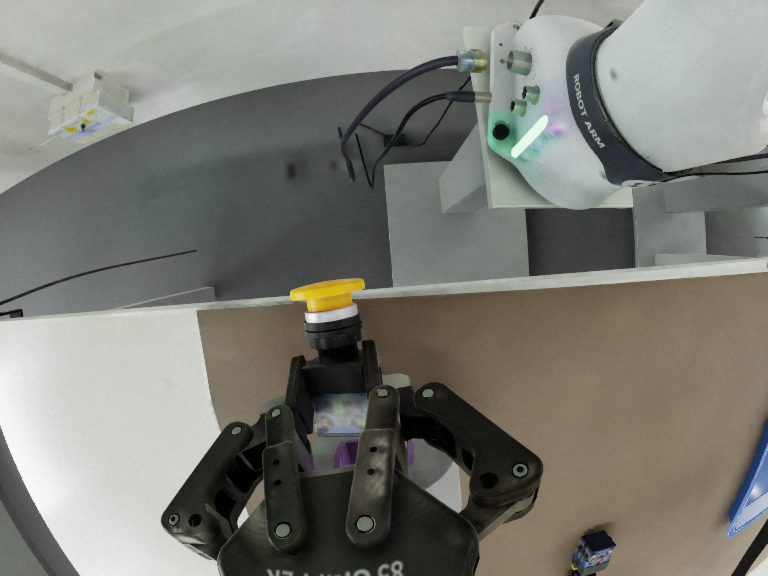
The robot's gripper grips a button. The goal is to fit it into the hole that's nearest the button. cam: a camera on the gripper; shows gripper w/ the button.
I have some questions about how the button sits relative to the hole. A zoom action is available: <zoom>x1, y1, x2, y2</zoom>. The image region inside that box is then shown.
<zoom>200, 200, 480, 480</zoom>
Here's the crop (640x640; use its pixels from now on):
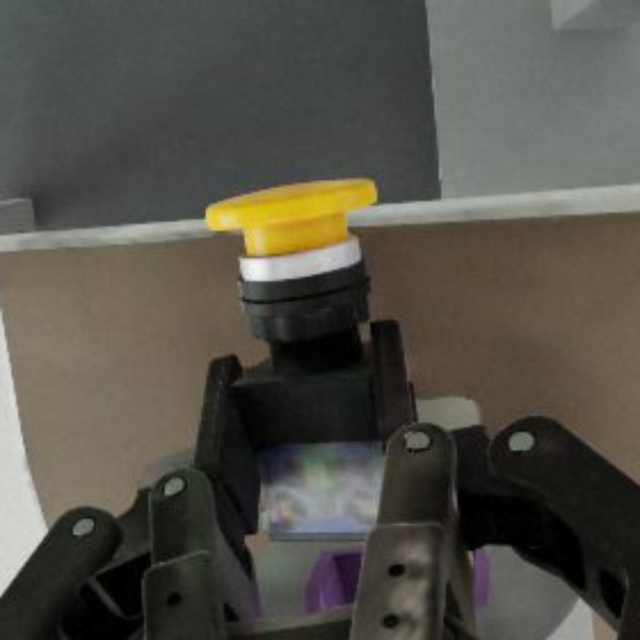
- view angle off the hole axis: 58 degrees
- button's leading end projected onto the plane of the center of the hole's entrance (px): (365, 583)
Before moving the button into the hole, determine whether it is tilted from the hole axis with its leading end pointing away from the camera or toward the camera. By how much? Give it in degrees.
1 degree toward
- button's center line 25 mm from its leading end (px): (329, 417)
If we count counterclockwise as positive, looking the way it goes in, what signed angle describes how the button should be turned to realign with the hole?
13°
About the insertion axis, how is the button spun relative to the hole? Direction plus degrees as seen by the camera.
CW 13°
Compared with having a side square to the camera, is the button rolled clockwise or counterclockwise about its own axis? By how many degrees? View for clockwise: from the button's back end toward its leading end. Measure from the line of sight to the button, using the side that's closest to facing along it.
22 degrees clockwise
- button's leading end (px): (348, 513)
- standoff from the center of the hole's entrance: 20.8 mm
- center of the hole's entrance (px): (396, 577)
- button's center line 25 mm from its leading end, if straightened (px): (327, 418)
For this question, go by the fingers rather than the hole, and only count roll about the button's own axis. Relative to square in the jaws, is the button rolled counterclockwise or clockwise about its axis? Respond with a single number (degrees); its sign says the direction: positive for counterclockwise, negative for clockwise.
-12
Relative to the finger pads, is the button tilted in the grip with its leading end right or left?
left
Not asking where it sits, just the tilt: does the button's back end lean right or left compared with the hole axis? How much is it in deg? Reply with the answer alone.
1 degree right
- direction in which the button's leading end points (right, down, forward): [0.15, 0.99, 0.08]
